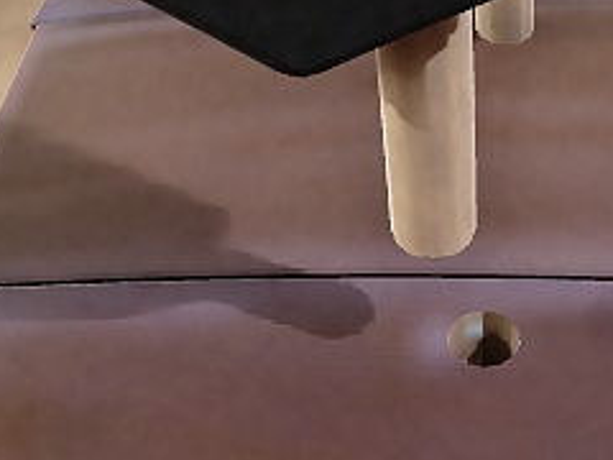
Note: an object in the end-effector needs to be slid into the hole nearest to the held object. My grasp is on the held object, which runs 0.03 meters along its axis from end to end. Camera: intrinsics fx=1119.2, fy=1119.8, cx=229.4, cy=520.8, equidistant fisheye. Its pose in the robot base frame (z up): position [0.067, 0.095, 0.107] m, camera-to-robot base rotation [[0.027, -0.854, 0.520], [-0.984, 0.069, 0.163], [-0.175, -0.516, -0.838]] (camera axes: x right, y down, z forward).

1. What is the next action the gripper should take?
Swing the object's rear end 4° toward the camera, pivoting on its lower end. Shift the object 3.4 mm right. Then push it straight in.

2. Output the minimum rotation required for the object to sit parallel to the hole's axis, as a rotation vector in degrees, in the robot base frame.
[-1, -4, 0]

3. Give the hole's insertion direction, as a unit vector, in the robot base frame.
[0.00, 0.00, -1.00]

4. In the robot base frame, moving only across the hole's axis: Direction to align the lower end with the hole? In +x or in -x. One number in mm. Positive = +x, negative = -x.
-0.5
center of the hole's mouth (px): [483, 338]
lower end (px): [433, 236]
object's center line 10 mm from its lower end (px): [428, 114]
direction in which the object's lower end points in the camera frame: [0.16, 0.57, 0.80]

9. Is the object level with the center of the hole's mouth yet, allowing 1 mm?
no
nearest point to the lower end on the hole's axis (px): [483, 237]
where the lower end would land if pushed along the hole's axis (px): [438, 337]
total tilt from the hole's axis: 4°
